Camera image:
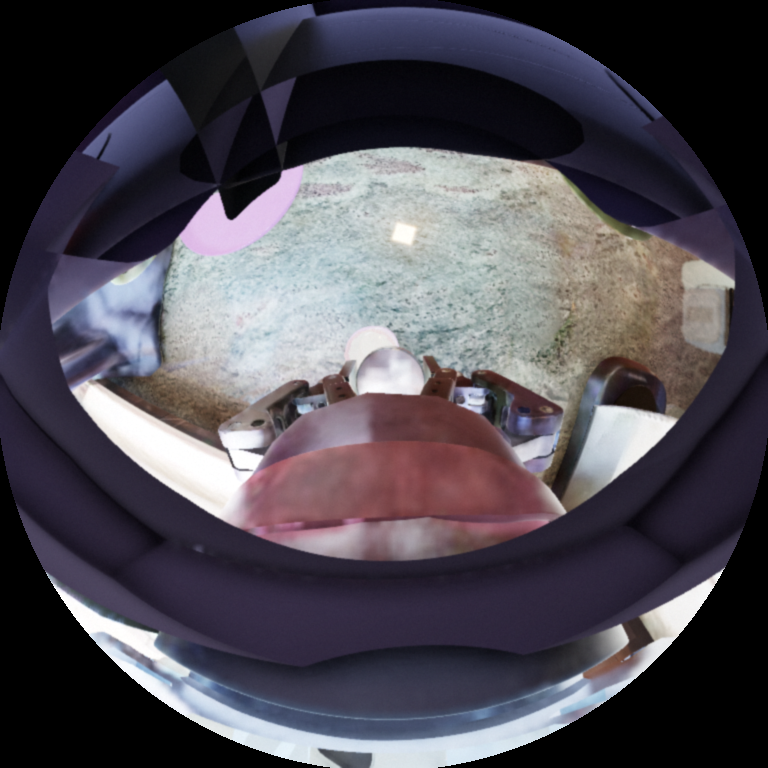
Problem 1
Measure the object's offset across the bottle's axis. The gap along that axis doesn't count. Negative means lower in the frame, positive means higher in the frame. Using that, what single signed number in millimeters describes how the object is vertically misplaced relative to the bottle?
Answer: -13.8 mm
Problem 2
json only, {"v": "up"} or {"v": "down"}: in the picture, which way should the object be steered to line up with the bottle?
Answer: {"v": "up"}
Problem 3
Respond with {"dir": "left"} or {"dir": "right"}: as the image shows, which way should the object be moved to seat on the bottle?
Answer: {"dir": "left"}
